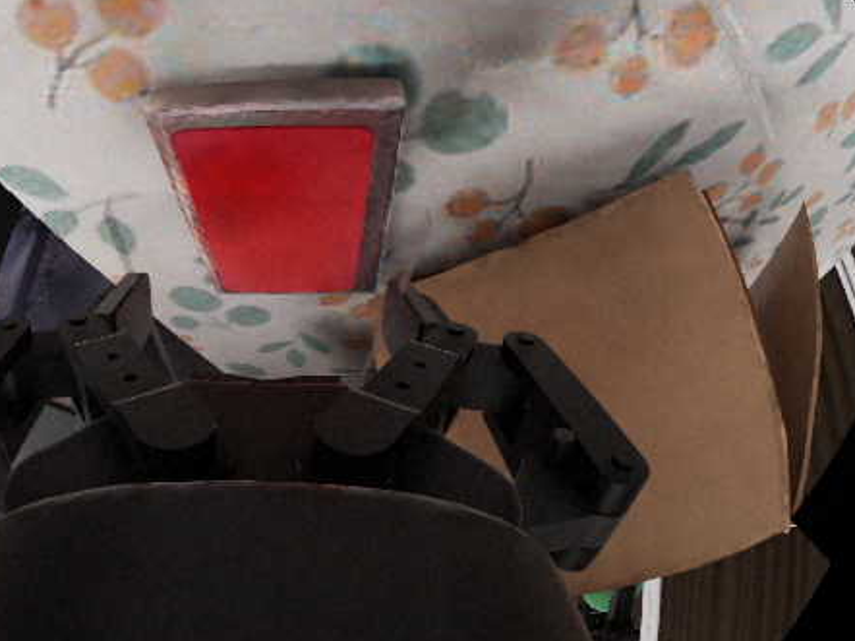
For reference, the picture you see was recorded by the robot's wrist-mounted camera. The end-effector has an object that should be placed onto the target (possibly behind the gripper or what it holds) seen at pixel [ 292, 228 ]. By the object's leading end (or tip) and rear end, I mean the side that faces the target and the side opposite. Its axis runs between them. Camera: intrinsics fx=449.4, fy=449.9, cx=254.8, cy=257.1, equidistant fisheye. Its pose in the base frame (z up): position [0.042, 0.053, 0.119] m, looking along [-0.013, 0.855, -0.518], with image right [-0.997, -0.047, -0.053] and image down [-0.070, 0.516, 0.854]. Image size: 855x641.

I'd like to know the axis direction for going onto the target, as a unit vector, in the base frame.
[0.00, 0.00, -1.00]
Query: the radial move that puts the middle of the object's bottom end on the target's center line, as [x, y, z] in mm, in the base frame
[-7.7, -0.1, 0.0]
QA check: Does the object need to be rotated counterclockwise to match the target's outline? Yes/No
Yes
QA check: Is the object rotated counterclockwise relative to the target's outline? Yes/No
No
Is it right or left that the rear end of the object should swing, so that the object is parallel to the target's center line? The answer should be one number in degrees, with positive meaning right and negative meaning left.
-1
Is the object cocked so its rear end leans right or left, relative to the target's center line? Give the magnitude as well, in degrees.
1 degree right
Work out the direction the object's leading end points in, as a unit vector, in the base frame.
[0.01, 0.09, -1.00]
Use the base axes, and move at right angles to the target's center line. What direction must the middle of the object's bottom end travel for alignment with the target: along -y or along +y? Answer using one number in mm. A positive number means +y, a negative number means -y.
-0.1
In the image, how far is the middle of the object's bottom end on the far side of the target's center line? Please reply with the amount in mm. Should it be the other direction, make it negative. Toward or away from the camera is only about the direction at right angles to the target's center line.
-0.6
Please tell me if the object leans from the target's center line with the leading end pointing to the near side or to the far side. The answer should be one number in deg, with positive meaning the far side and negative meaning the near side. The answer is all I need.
5
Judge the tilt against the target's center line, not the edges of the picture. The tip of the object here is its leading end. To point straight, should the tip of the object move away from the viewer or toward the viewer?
toward
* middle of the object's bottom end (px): [269, 322]
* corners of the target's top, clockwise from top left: [157, 120], [414, 111], [372, 294], [222, 295]
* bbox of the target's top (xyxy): [157, 111, 414, 295]
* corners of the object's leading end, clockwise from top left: [106, 192], [443, 202], [353, 386], [178, 380]
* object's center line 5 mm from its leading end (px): [269, 334]
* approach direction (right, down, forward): [0.05, -0.85, 0.52]
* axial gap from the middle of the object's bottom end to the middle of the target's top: 41.4 mm
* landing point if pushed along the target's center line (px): [273, 226]
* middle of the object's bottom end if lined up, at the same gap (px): [291, 323]
